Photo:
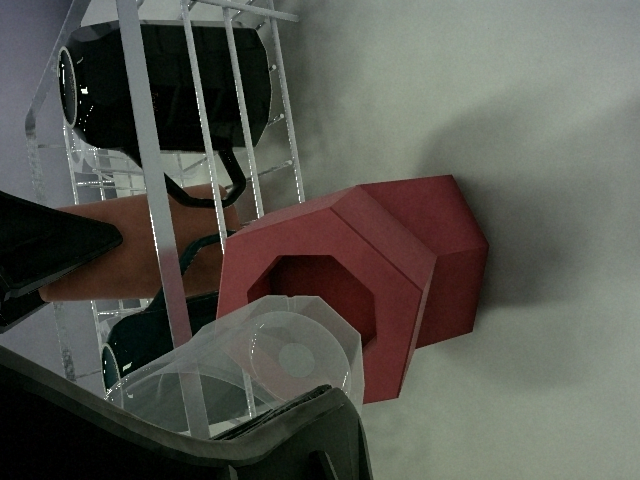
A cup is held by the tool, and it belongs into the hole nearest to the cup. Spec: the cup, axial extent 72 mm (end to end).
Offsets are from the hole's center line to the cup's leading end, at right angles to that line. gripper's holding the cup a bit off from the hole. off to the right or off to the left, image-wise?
to the right
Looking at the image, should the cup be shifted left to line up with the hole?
Yes
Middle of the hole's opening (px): (310, 318)
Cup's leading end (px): (299, 356)
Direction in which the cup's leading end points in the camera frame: [0.28, -0.26, 0.92]
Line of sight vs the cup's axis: 32 degrees
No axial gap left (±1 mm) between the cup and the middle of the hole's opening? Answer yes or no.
No
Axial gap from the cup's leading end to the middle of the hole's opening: 32 mm
